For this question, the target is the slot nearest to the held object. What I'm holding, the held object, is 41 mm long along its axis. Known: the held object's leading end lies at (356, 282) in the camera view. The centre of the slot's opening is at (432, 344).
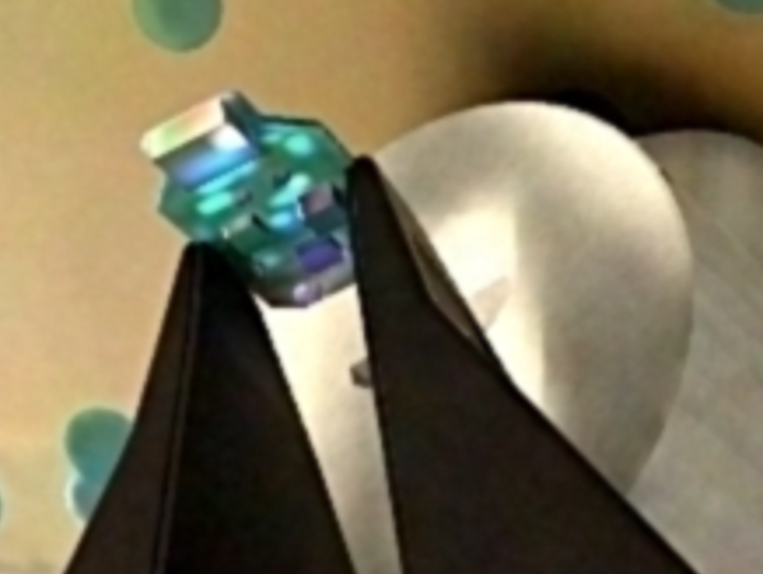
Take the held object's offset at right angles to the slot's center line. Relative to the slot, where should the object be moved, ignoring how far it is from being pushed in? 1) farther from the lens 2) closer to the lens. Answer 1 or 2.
1
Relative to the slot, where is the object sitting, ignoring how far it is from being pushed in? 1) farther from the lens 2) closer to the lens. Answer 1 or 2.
2
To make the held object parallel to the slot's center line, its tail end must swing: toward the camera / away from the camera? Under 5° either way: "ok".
away
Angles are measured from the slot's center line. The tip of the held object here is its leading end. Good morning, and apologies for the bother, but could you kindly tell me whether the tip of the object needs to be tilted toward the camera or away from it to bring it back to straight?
Toward
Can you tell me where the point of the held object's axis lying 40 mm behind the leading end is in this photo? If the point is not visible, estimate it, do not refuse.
(186, 119)
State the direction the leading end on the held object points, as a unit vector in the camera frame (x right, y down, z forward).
[0.49, 0.54, 0.69]
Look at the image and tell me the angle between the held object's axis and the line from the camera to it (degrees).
36°
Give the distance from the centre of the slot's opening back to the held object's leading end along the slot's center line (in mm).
19.9 mm
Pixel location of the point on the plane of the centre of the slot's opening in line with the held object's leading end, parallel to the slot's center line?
(452, 354)
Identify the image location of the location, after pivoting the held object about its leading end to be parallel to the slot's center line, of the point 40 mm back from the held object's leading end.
(128, 112)
